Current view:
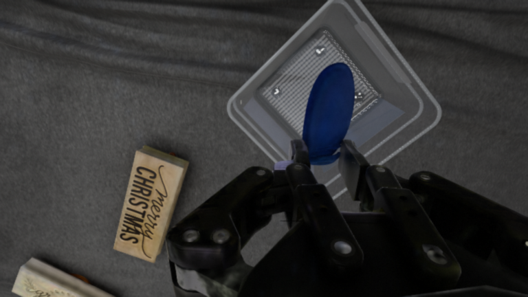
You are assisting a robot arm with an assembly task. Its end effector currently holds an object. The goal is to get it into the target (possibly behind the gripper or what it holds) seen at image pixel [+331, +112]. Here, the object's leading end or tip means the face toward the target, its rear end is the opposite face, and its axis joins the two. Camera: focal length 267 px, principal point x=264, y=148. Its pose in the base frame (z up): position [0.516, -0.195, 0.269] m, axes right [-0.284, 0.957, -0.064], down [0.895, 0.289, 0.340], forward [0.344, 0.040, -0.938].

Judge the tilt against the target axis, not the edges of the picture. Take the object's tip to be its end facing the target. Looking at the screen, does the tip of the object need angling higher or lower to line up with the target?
Lower

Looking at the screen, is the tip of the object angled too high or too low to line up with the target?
Too high

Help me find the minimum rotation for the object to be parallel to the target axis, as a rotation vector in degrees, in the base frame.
[6, -5, 0]

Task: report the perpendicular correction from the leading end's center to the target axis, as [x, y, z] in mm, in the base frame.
[-3.1, 2.4, 0.0]

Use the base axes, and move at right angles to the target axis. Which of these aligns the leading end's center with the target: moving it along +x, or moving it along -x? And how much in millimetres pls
-x, 3.1 mm

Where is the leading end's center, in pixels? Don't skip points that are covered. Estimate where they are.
x=327, y=117

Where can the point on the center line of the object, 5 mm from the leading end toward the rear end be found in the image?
x=329, y=120

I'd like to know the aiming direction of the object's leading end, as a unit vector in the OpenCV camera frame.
[0.00, -0.44, 0.90]

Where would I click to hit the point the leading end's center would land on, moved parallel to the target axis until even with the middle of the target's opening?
x=326, y=115

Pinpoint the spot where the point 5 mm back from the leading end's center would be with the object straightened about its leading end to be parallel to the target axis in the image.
x=329, y=119

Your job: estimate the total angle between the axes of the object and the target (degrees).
7 deg
